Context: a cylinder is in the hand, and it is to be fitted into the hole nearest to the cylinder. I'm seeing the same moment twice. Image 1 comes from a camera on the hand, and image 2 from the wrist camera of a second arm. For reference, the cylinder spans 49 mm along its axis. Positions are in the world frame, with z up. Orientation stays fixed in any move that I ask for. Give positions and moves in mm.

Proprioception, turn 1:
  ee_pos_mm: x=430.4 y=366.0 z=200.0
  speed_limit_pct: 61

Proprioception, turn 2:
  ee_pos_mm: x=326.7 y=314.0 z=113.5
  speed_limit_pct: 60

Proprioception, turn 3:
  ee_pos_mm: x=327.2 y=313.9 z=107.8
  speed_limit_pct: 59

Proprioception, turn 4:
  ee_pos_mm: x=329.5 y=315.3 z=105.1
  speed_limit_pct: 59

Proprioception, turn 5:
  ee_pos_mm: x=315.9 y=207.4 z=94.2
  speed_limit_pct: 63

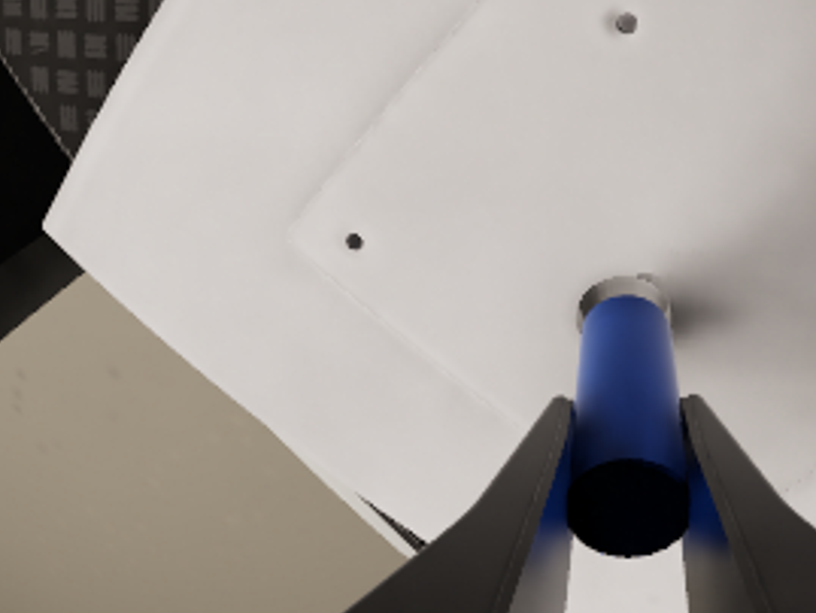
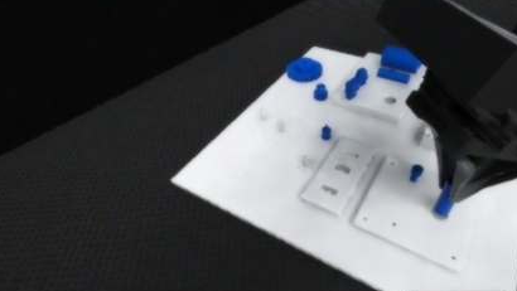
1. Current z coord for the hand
94.2

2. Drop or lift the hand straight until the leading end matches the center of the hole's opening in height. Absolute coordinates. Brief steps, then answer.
Now at x=315.9 y=207.4 z=94.2
Move by x=0.0 y=0.0 z=-5.0
x: 315.9 + 0.0 = 315.9
y: 207.4 + 0.0 = 207.4
z: 94.2 - 5.0 = 89.2
Answer: x=315.9 y=207.4 z=89.2

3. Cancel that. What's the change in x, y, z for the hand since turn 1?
x=-114.5 y=-158.6 z=-105.8
